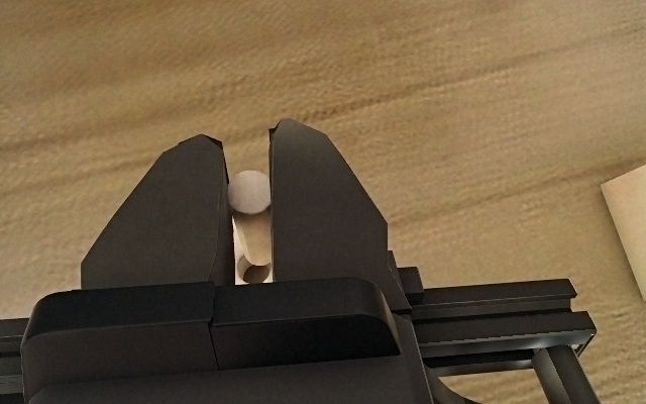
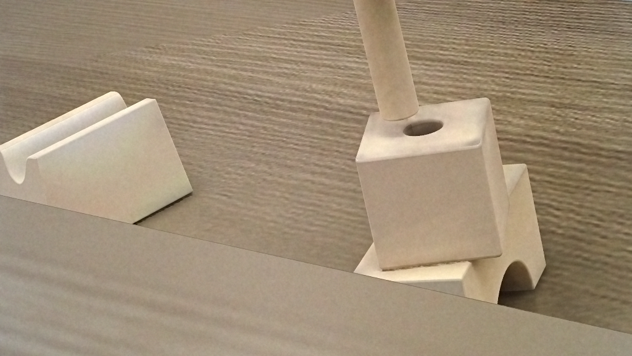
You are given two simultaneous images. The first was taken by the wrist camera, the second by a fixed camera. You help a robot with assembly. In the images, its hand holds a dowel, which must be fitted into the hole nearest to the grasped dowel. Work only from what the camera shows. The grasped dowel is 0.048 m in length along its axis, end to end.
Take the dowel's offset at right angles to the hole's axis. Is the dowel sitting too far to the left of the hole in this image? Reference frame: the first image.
No
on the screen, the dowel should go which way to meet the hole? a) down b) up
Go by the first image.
a
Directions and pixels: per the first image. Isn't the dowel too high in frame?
Yes
